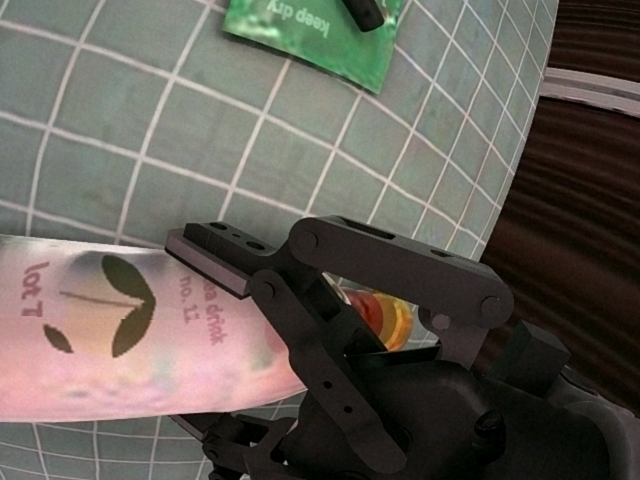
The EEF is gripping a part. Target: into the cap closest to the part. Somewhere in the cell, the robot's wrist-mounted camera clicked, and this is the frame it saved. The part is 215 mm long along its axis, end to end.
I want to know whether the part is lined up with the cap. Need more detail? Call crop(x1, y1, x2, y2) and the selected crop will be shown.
crop(150, 110, 490, 450)
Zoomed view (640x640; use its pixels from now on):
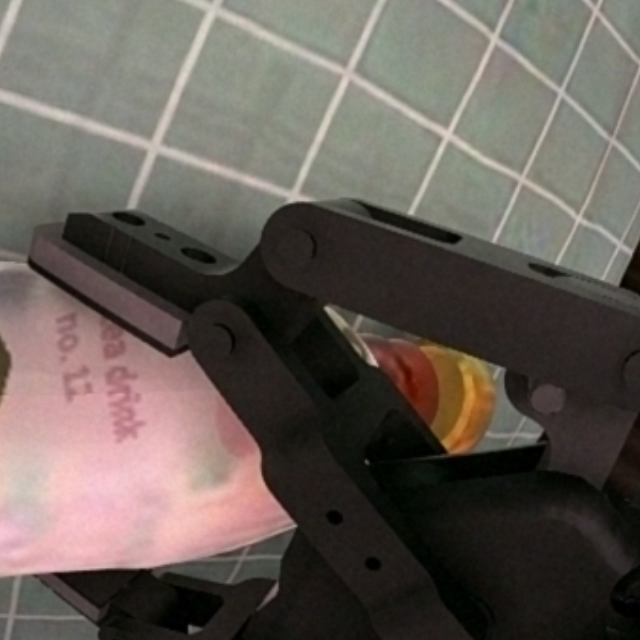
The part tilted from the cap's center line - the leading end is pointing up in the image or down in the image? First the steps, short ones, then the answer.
Leading end at (395, 392)
50 mm back along its center line: (275, 406)
If it were straight, that would be at (271, 364)
The difference has a component of 39.9 px down in the image
At about 3.77 px/mm, that's 39.9 / 3.77 = 10.6 mm
Its tail end leans asin(10.6 / 50) = 12° that way, so its leading end points up in the image
=> up
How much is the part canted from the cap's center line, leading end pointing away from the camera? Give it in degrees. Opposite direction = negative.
5
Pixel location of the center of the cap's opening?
(421, 397)
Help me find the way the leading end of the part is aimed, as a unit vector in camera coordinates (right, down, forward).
[0.71, 0.10, 0.69]
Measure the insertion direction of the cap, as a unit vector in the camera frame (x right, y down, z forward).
[0.74, 0.31, 0.60]
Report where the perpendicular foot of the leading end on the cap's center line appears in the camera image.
(394, 392)
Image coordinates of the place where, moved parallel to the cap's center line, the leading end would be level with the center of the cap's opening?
(421, 398)
